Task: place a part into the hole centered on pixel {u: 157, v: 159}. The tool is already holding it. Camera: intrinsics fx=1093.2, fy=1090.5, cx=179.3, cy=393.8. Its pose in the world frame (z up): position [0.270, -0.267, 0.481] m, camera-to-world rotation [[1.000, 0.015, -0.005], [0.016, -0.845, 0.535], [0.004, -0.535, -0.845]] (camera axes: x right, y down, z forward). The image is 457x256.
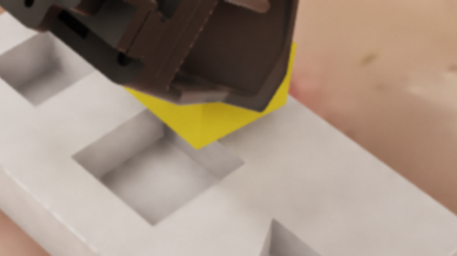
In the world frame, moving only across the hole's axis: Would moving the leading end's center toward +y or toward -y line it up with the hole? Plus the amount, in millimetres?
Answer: 15.6 mm -y
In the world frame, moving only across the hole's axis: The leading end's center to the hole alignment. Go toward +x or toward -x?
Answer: -x
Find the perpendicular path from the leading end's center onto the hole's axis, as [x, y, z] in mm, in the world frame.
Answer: [-11.9, -15.6, 0.0]
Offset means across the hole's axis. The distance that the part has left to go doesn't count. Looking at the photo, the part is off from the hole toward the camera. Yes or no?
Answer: No
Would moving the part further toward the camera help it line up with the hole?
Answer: Yes
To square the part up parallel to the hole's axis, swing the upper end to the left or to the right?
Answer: left
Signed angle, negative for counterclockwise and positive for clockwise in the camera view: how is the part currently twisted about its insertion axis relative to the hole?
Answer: 3°
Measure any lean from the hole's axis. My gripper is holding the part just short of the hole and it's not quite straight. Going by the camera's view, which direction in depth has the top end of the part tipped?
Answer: Away from the camera
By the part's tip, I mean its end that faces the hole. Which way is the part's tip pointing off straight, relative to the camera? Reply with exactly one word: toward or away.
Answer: toward
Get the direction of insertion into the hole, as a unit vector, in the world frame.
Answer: [0.00, 0.00, -1.00]
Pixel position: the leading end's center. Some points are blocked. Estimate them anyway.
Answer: (203, 94)
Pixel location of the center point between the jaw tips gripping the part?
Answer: (226, 55)
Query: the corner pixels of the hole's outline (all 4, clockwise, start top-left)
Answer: (70, 156), (162, 98), (246, 162), (152, 226)
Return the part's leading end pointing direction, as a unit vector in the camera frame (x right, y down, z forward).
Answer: [-0.07, 0.59, 0.80]
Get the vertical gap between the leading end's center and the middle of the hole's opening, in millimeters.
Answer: 8.7
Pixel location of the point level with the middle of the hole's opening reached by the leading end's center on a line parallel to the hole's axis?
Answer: (202, 119)
